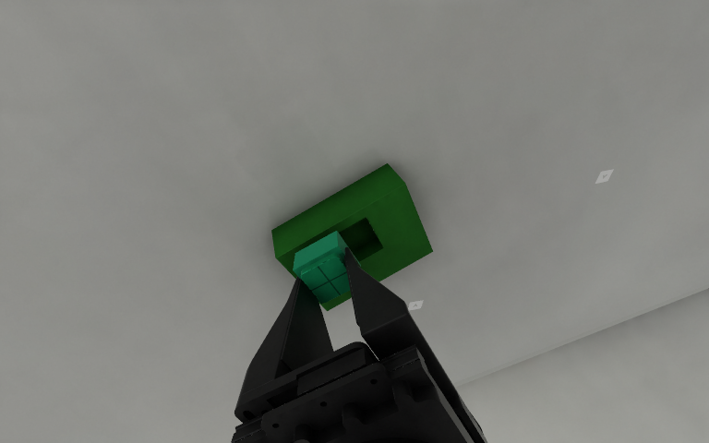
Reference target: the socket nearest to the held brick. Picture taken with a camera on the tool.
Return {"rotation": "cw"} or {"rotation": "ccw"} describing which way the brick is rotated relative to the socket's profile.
{"rotation": "ccw"}
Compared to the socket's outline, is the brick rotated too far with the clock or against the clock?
against
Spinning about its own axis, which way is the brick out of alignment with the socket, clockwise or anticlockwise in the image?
It's out anticlockwise.
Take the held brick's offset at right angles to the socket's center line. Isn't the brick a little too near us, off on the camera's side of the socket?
Yes
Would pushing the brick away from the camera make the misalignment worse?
No
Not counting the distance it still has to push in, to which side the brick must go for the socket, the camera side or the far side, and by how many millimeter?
To the far side, 7.7 mm.
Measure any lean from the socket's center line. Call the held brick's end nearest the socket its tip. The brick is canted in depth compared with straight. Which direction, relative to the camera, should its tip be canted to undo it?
Toward the camera
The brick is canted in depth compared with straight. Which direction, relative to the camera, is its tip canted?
Away from the camera
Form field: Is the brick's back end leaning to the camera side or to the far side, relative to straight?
The back end leans 12° to the camera side.
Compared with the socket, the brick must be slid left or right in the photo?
Right
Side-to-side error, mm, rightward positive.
-20.0 mm
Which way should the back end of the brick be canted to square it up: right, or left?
It should be canted right.
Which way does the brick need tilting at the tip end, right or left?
Left
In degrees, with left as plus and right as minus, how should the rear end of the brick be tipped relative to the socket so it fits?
-9°
